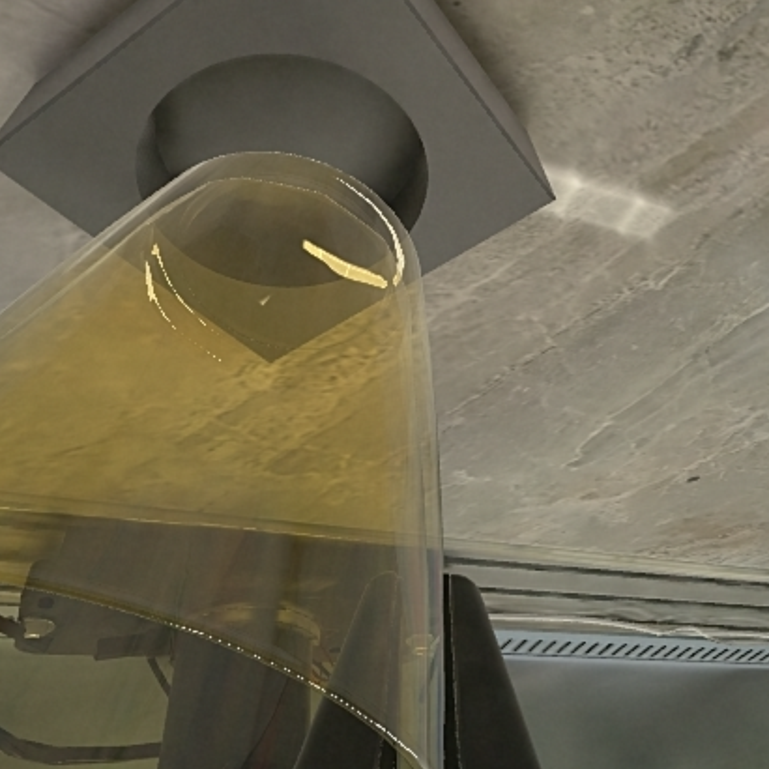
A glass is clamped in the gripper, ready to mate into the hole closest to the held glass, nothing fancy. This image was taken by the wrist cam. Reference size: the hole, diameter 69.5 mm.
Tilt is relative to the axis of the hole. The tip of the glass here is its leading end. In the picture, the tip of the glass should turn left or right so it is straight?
left

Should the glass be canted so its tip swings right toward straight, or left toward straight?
Left

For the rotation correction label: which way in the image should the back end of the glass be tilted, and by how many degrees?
Right, 12°

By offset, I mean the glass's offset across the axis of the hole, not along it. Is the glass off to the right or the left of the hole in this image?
The right

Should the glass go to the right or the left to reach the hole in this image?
The left

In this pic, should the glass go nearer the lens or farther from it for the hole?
Nearer

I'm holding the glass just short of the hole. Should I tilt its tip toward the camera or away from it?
Toward the camera.

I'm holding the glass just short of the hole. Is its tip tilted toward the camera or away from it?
Away from the camera.

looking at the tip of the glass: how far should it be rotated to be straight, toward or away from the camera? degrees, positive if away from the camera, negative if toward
-3°
